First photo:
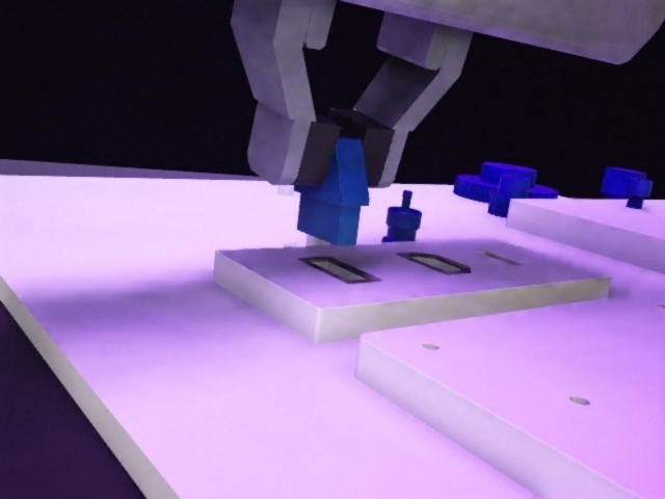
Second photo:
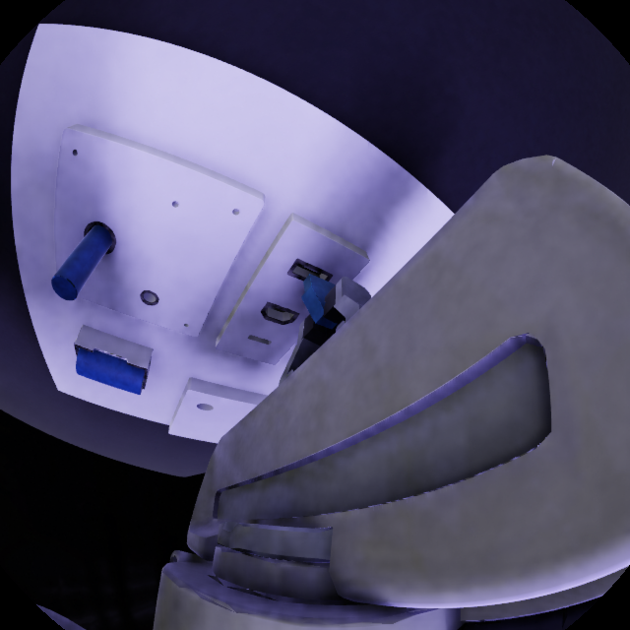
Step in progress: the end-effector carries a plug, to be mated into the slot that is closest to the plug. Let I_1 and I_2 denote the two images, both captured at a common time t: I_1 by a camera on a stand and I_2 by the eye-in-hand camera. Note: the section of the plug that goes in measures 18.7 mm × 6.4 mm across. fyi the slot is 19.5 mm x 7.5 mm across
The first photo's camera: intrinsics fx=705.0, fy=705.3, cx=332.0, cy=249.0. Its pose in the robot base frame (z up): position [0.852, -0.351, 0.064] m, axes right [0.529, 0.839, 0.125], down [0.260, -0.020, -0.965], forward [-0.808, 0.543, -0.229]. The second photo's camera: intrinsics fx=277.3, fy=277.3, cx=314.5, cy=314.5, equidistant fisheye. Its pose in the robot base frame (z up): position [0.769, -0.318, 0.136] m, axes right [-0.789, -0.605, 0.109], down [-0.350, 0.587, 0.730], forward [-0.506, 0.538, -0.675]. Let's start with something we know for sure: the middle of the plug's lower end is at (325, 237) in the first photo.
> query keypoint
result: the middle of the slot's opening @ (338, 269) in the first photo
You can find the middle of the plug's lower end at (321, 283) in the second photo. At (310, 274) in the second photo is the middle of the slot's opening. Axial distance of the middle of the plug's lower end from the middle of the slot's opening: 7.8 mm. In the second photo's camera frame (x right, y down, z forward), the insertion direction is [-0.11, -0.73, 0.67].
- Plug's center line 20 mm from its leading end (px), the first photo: (334, 163)
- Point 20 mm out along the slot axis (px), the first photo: (347, 195)
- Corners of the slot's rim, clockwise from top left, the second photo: (298, 262), (328, 276), (321, 285), (291, 272)
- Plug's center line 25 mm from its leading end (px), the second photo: (328, 318)
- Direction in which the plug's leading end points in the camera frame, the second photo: [-0.12, -0.73, 0.67]
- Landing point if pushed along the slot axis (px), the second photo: (319, 274)
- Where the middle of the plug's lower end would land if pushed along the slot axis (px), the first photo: (322, 264)

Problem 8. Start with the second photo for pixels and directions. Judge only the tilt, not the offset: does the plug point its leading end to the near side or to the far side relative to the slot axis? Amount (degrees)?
Near side, 0.6 degrees

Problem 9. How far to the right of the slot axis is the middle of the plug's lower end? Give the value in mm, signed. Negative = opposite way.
5
